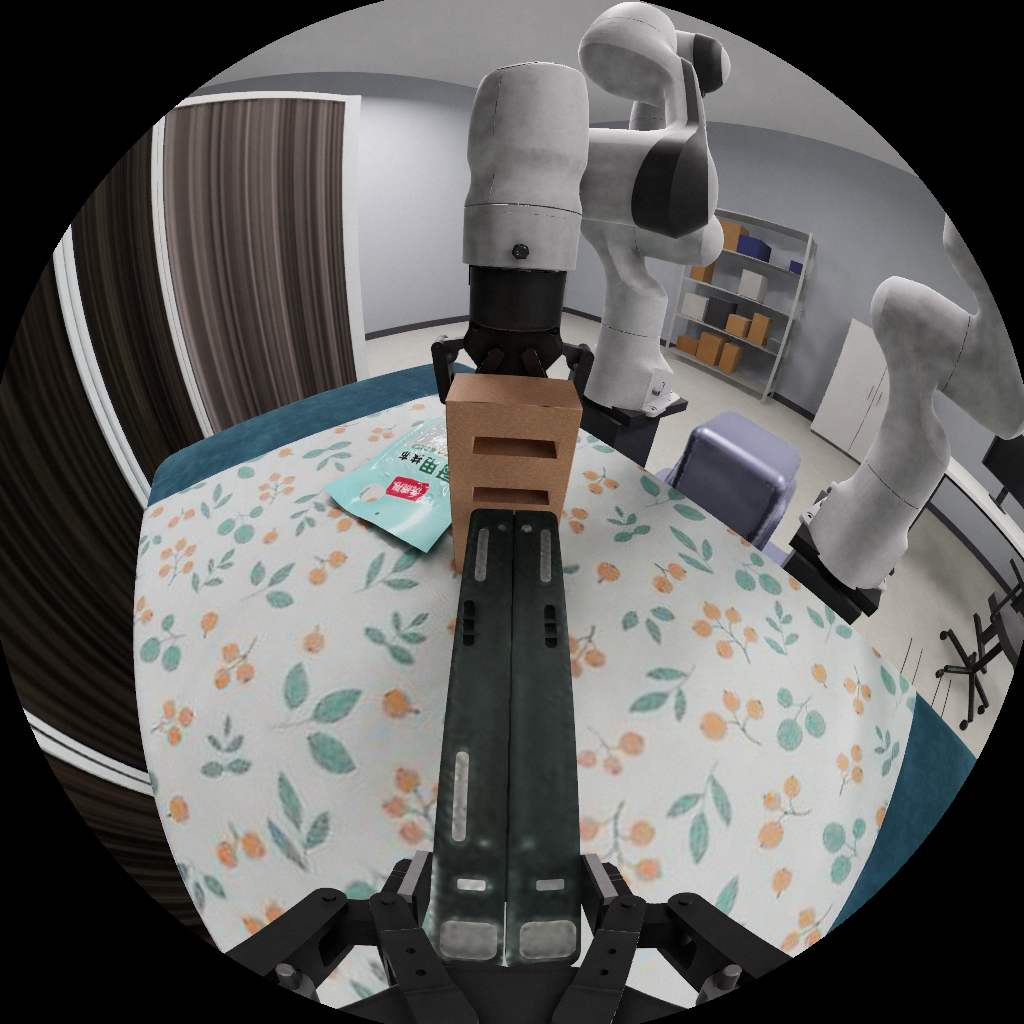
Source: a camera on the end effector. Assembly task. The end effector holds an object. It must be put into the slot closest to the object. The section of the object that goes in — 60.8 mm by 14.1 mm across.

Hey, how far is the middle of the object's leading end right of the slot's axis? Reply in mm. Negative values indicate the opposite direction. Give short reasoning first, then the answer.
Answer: Leading end at (513,516), slot at (511,496)
Gap along the axis ≈ 25.7 mm
Pushed straight in, it lands at (513,494)
Its miss has a component of 2.5 px right
Scale that way ≈ 1.28 px/mm
Offset = 2.5 / 1.28 = 2.0 mm
Answer: +2.0
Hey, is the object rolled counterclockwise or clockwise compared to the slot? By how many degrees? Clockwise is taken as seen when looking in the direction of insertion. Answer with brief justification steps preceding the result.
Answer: Across its leading end, its midline runs from (475,515) to (551,518)
Matched to the slot, that would run from (475,514) to (551,518)
So it's rolled about 1° counterclockwise
Answer: Counterclockwise, 1°
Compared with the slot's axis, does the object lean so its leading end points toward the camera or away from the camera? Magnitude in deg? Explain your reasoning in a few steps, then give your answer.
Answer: If it were straight, the object would be seen about 43° from end-on
It's seen about 43° from end-on
Its rear end leans 43 - 43 = 0°
Answer: 0°
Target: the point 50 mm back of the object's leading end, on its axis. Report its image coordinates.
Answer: (512,570)
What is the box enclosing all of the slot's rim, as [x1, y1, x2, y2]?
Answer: [472, 486, 551, 505]
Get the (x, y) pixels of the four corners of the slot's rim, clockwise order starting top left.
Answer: (472,486), (551,490), (549,505), (472,501)
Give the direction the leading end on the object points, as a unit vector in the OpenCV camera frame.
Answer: [0.02, -0.67, 0.74]
